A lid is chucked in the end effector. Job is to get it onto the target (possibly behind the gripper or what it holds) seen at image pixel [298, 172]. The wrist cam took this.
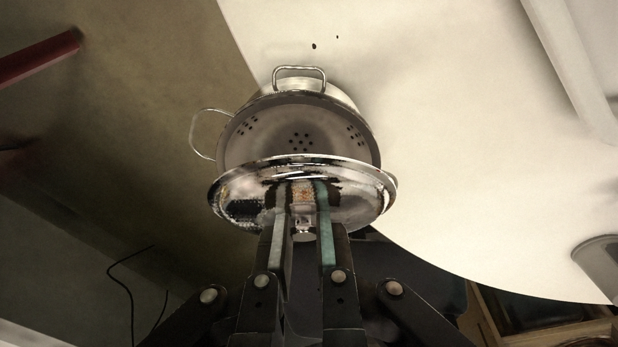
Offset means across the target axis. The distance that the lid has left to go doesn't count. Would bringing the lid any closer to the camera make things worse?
Yes

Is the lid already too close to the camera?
Yes

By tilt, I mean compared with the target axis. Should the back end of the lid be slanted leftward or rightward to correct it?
It should be slanted leftward.

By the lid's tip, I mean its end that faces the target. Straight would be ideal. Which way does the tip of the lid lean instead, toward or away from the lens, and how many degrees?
Toward the lens, 21°

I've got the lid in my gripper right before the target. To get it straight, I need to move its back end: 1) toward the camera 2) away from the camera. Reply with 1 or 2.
1

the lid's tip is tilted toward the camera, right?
yes

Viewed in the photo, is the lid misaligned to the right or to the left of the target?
Right

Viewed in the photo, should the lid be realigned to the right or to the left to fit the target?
Left
